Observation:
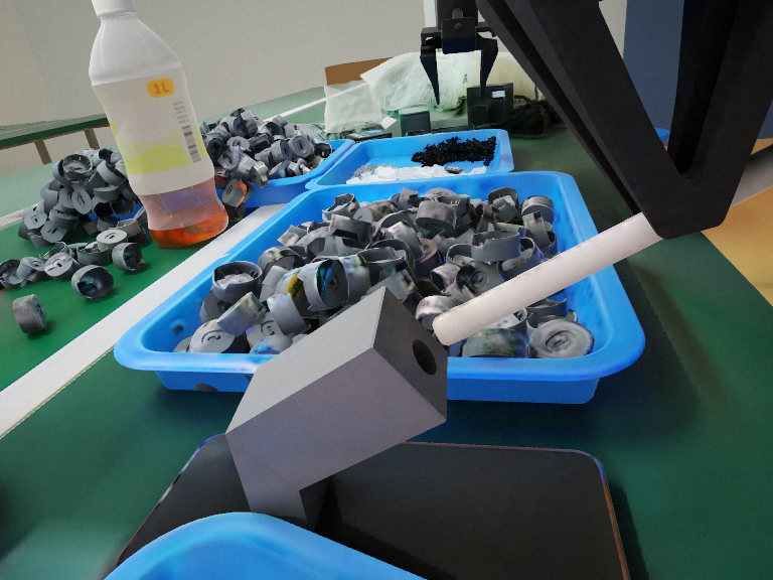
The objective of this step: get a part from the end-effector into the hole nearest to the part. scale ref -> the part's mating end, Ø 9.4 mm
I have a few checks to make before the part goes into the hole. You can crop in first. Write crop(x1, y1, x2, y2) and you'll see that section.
crop(390, 240, 580, 430)
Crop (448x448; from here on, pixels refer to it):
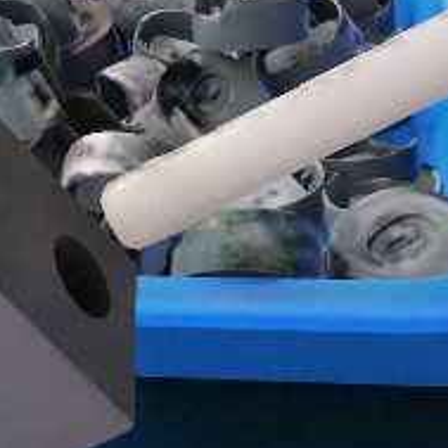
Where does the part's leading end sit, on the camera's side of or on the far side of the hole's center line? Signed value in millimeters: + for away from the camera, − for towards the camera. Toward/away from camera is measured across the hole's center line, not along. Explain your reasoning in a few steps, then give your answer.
Leading end at (114, 221), hole at (82, 276)
Gap along the axis ≈ 4.8 mm
Pushed straight in, it lands at (82, 239)
Its miss has a component of 18.4 px away from the camera
Scale that way ≈ 3.45 px/mm
Offset = 18.4 / 3.45 = 5.3 mm
Answer: 5.3
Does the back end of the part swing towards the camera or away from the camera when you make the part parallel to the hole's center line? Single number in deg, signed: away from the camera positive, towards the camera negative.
-12
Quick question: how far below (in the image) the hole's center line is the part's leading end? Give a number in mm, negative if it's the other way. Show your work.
Leading end at (114, 221), hole at (82, 276)
Gap along the axis ≈ 4.8 mm
Pushed straight in, it lands at (82, 239)
Its miss has a component of 32.7 px up in the image
Scale that way ≈ 8.26 px/mm
Offset = 32.7 / 8.26 = 4.0 mm
Answer: -4.0
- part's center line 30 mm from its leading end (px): (339, 107)
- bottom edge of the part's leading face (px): (130, 254)
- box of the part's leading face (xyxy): [95, 189, 131, 254]
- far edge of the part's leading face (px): (119, 218)
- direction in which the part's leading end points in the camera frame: [-0.85, 0.46, 0.23]
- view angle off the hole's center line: 65 deg
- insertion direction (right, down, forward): [-0.76, 0.49, 0.43]
